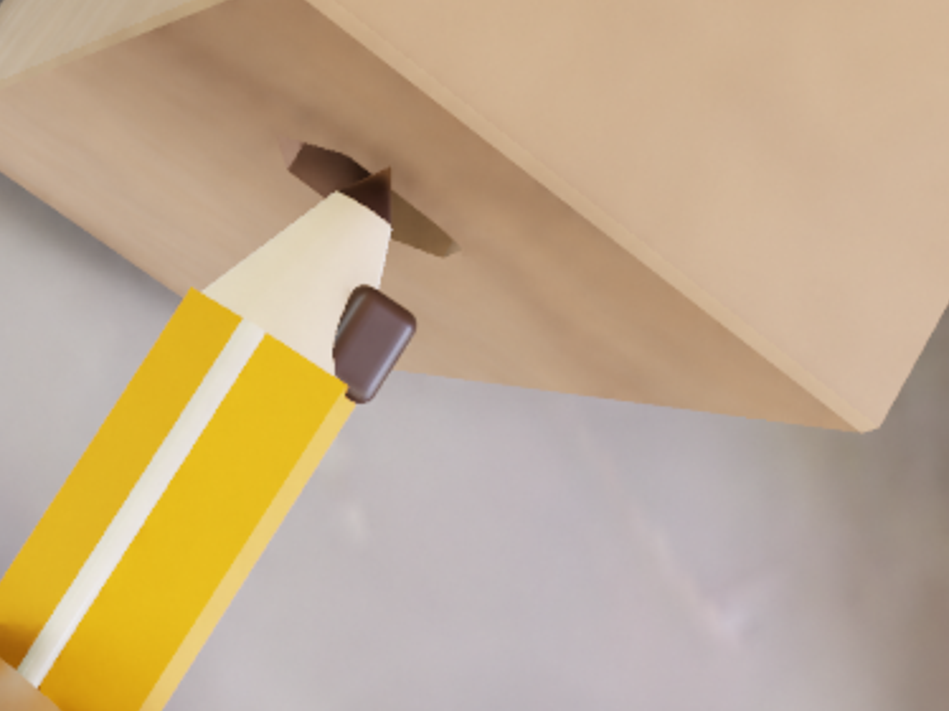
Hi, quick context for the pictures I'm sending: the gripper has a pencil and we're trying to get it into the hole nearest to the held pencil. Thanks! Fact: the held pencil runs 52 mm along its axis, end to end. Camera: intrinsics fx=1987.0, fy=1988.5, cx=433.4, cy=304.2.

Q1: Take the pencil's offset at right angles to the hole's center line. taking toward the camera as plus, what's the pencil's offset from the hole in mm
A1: +9 mm
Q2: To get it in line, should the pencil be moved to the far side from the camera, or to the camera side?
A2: To the far side from the camera, 9 mm.
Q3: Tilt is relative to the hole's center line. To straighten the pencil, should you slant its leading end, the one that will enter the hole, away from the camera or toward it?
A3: away
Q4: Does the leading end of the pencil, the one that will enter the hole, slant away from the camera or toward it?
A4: toward
